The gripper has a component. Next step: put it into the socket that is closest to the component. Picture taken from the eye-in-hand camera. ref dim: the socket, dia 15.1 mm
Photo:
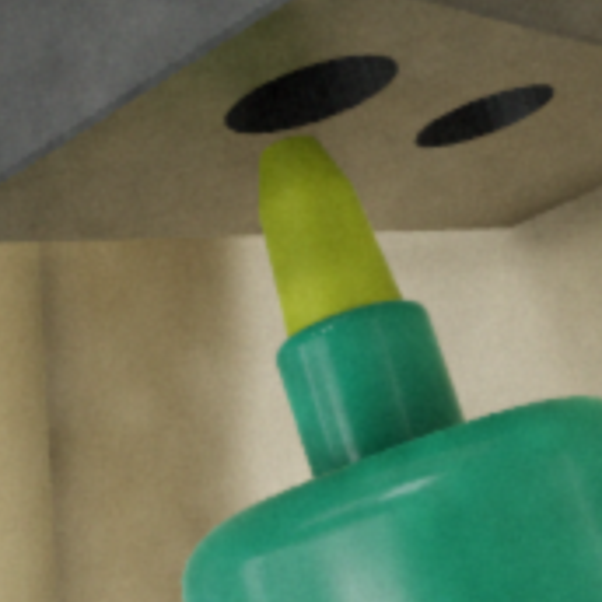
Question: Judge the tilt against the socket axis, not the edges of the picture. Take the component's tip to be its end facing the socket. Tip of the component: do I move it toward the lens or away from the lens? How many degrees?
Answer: Toward the lens, 4.0°
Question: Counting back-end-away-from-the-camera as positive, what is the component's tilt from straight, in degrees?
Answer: -4.0 degrees
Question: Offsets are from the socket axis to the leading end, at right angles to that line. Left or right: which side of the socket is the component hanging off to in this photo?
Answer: left
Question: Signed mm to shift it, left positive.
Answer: -3.3 mm
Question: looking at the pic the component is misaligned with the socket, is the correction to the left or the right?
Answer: to the right
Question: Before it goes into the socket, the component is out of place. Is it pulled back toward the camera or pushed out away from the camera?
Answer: Pushed out
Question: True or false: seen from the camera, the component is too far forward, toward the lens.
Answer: False
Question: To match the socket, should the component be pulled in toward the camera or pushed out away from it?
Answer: Pulled in
